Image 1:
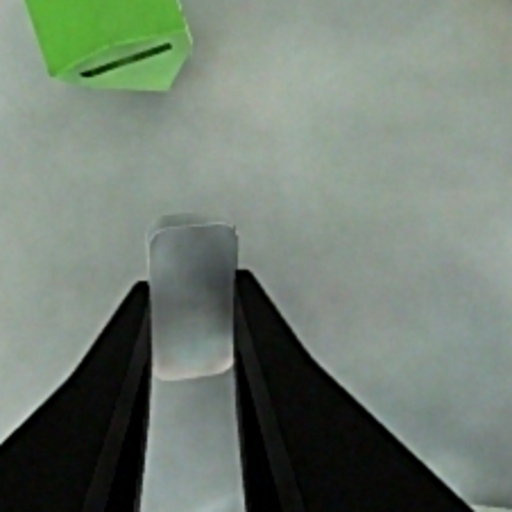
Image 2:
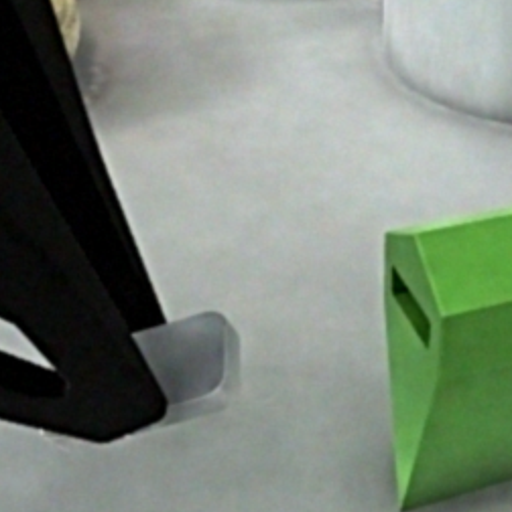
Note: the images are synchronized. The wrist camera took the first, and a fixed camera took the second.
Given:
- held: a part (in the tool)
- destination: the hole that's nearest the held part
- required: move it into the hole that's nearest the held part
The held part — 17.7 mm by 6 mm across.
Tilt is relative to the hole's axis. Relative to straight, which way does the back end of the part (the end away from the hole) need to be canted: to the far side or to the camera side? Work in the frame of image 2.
Camera side
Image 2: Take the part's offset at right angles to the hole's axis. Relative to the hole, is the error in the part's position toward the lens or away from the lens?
Toward the lens
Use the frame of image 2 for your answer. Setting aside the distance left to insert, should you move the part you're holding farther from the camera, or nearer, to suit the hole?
Farther
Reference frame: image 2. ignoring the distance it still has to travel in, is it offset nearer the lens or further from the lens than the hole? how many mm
nearer the lens, 1.8 mm
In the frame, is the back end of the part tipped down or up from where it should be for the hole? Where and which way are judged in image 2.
down
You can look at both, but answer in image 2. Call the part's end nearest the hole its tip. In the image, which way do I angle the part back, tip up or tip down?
Tip down
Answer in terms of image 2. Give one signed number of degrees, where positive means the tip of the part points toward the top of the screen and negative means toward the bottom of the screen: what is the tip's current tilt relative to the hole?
3
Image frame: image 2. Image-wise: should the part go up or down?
Up
